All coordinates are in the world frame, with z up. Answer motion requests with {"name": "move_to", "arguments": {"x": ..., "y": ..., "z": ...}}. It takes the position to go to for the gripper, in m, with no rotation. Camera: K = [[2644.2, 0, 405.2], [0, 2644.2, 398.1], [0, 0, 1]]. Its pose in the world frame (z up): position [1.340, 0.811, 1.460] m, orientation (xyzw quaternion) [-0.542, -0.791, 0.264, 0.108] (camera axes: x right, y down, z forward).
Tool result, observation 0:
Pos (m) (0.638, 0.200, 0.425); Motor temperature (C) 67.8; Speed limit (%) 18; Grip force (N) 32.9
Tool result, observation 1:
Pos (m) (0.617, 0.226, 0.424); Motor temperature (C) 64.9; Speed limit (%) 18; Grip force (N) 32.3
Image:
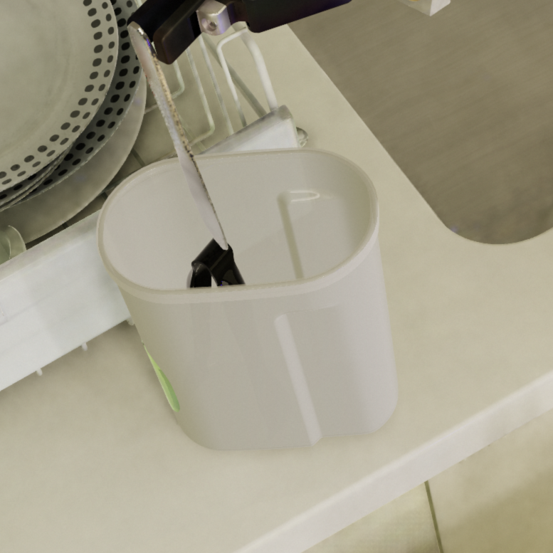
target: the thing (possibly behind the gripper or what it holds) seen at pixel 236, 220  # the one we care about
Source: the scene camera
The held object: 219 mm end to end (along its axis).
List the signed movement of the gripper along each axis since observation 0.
(-0.021, 0.026, -0.001)
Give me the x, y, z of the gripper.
(0.617, 0.226, 0.424)
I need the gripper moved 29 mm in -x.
{"name": "move_to", "arguments": {"x": 0.588, "y": 0.226, "z": 0.424}}
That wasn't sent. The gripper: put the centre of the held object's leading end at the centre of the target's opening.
{"name": "move_to", "arguments": {"x": 0.595, "y": 0.224, "z": 0.422}}
